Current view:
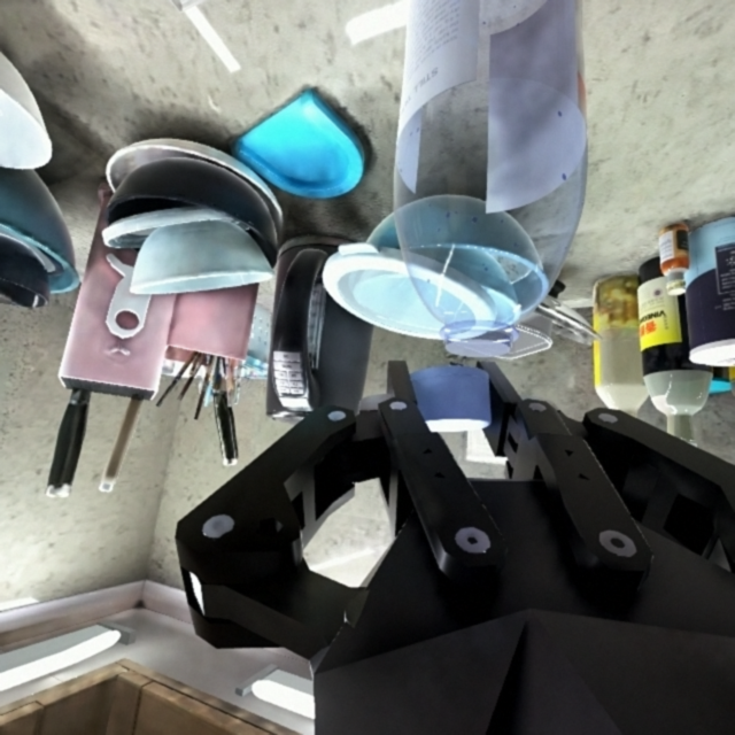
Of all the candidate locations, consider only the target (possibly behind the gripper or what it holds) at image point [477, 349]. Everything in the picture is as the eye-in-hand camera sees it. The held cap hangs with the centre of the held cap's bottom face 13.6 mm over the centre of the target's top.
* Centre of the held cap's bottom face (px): (447, 377)
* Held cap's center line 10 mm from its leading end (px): (448, 403)
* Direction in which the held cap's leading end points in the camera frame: [0.00, -0.96, 0.29]
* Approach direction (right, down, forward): [0.10, -0.97, 0.23]
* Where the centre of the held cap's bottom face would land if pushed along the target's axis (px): (449, 342)
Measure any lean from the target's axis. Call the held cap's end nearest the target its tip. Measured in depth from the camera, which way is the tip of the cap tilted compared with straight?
Away from the camera
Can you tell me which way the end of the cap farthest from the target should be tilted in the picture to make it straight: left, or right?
Left
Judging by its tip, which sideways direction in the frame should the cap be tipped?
Right
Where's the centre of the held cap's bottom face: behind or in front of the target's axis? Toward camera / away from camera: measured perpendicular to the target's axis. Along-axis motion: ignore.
In front
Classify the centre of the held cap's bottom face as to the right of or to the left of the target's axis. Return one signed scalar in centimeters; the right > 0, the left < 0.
-1.08
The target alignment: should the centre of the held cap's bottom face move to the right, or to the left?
Right
